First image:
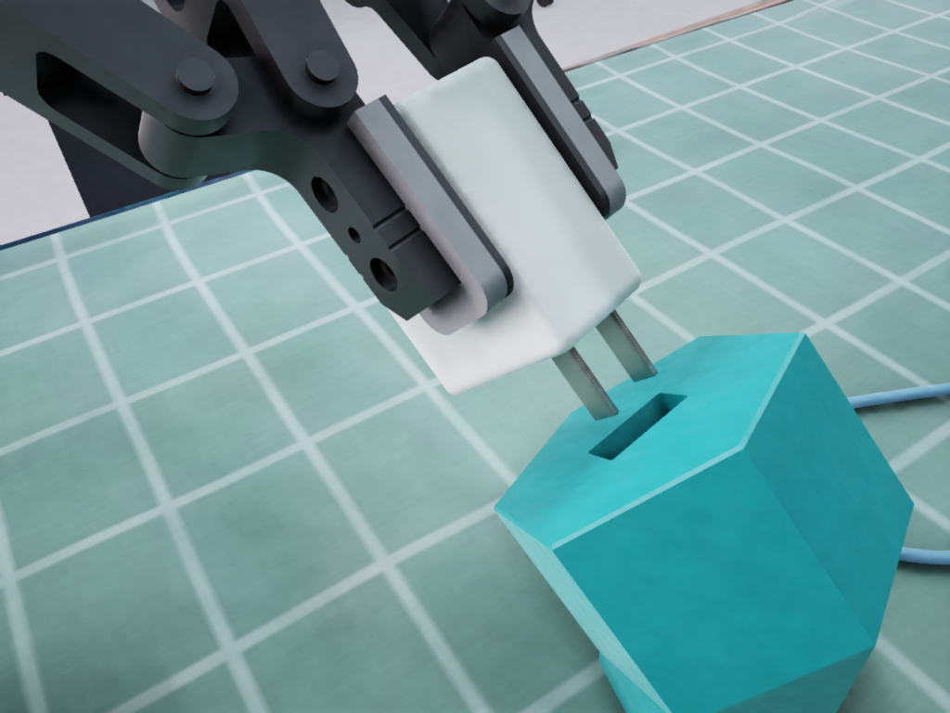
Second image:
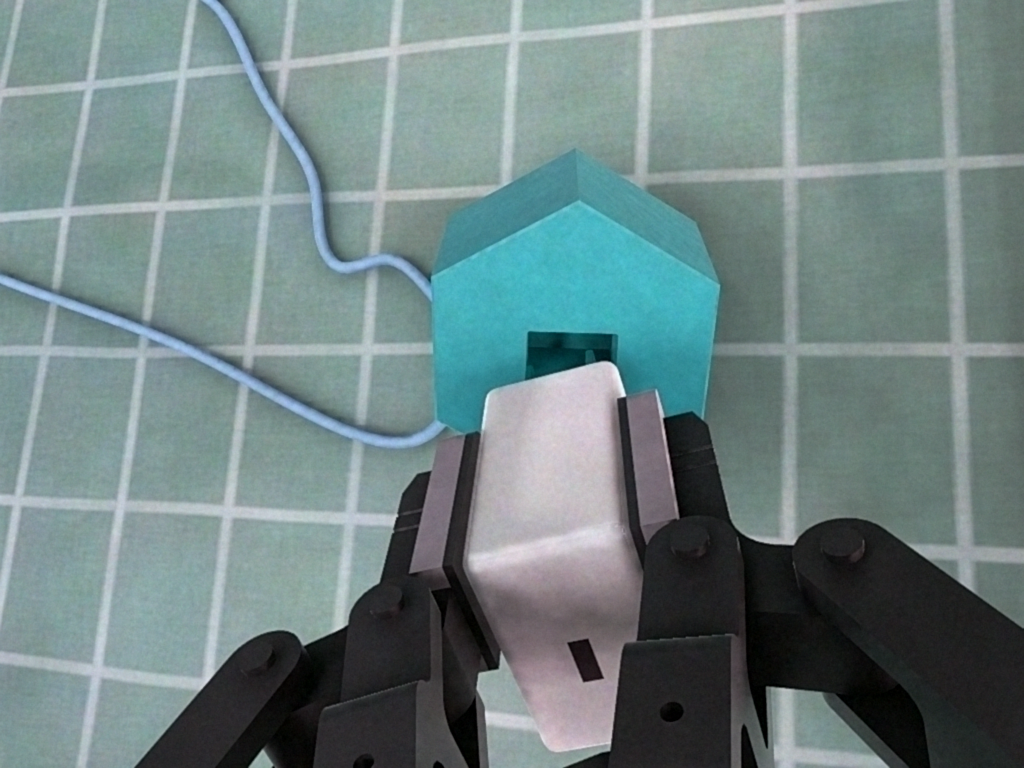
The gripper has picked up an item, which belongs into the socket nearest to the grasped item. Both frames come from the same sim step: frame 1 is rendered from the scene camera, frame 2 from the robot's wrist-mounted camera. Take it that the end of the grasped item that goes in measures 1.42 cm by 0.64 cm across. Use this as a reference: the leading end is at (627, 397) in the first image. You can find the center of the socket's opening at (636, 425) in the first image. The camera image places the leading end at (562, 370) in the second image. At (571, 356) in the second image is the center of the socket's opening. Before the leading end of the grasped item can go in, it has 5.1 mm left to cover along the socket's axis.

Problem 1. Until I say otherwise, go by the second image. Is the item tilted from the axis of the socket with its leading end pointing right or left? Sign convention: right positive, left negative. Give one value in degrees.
+1
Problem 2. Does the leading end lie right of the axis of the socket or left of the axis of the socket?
left
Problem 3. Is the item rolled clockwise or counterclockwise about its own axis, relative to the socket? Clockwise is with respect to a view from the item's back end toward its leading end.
counterclockwise
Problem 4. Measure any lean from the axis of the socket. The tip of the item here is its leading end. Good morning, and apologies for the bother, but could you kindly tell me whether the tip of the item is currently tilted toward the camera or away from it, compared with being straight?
Toward
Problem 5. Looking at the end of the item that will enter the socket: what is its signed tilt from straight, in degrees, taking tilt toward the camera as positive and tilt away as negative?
3°
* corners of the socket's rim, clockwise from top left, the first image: (587, 453), (659, 392), (688, 395), (611, 460)
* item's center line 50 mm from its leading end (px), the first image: (472, 174)
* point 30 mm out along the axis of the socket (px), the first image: (546, 294)
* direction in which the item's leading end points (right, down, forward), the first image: [0.58, 0.81, 0.11]
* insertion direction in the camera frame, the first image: [0.58, 0.80, 0.15]
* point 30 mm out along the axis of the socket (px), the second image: (573, 431)
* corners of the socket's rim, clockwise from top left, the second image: (526, 331), (618, 333), (615, 381), (525, 378)
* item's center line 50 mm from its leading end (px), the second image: (560, 526)
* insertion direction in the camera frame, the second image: [0.04, -0.48, 0.88]
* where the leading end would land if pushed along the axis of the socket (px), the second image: (562, 358)
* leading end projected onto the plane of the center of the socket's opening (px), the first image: (642, 418)
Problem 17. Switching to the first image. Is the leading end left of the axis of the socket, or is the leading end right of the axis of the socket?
right
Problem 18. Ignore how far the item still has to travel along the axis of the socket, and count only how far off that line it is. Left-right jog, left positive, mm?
2 mm
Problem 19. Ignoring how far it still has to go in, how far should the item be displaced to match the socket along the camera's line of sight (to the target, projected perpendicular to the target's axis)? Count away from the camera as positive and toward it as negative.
-1 mm
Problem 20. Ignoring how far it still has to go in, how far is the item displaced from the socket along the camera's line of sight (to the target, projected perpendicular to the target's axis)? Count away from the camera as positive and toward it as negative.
+1 mm
